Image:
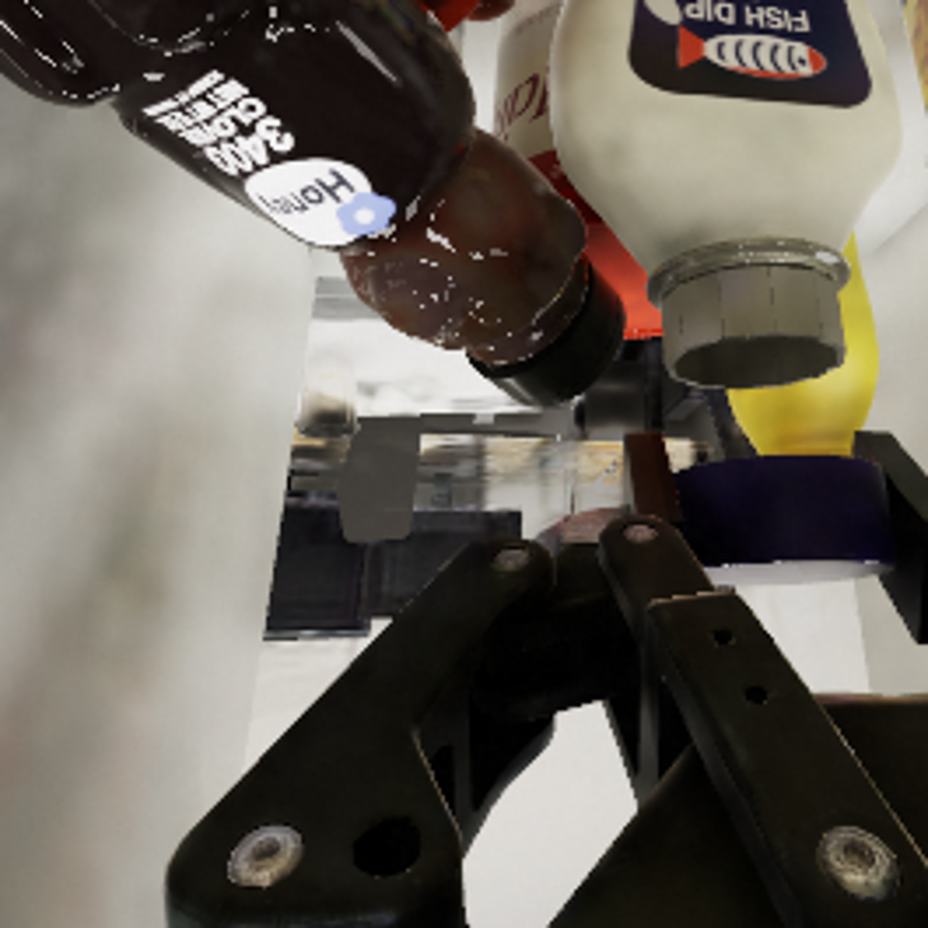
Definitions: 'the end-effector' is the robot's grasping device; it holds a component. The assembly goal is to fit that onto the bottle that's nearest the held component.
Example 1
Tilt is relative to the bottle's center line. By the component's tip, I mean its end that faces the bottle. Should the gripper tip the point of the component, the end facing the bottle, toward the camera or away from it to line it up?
Toward the camera
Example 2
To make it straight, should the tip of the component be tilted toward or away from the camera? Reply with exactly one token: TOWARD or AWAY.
TOWARD
